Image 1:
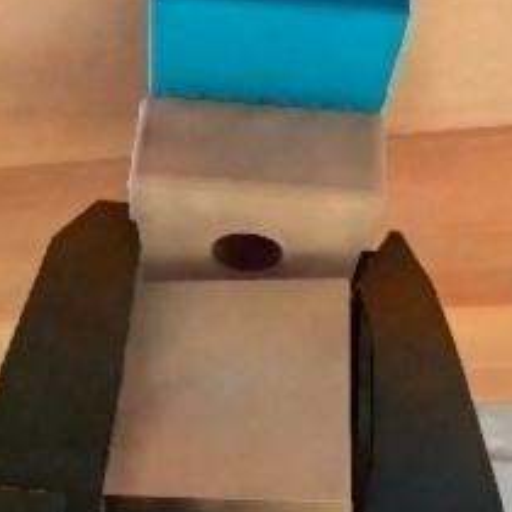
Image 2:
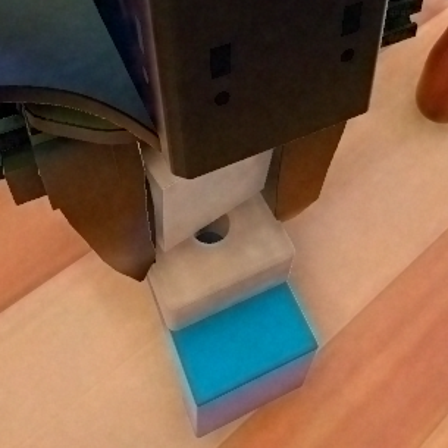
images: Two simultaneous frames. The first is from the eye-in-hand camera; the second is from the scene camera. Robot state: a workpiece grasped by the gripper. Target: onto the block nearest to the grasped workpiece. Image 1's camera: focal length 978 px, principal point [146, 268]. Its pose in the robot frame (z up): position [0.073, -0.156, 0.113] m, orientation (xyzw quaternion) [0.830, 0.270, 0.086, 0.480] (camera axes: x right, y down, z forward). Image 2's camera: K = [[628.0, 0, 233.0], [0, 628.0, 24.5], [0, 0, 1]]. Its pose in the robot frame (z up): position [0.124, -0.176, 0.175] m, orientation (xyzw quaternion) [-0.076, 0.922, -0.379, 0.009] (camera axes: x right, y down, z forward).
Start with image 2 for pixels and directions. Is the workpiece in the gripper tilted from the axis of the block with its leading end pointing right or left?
Left
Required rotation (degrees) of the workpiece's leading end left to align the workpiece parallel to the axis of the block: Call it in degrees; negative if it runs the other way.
-2
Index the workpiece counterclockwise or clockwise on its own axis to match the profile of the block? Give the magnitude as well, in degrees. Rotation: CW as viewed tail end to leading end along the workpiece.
Clockwise, 11 degrees
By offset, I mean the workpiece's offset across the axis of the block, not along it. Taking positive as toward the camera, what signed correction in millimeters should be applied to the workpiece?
+11 mm
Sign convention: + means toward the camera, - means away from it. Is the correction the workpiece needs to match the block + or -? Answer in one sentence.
The correction is +.
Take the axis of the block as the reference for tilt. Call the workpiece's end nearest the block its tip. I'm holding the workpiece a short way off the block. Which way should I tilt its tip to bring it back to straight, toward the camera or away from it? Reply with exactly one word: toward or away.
toward
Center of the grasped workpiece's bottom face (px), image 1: [240, 342]
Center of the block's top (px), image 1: [247, 258]
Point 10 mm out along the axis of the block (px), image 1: [242, 327]
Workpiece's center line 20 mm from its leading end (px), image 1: [230, 480]
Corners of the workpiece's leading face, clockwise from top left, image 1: [110, 281], [348, 277], [355, 395], [153, 393]
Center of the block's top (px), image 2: [208, 220]
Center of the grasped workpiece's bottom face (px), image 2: [187, 164]
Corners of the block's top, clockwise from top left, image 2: [122, 190], [241, 146], [299, 253], [167, 311]
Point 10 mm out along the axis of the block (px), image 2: [209, 198]
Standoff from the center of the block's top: 0.006 m
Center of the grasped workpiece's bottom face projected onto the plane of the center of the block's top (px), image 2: [187, 178]
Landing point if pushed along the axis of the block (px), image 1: [243, 304]
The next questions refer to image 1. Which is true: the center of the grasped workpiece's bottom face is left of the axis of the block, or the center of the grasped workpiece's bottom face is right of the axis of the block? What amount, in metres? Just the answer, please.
0.000 m
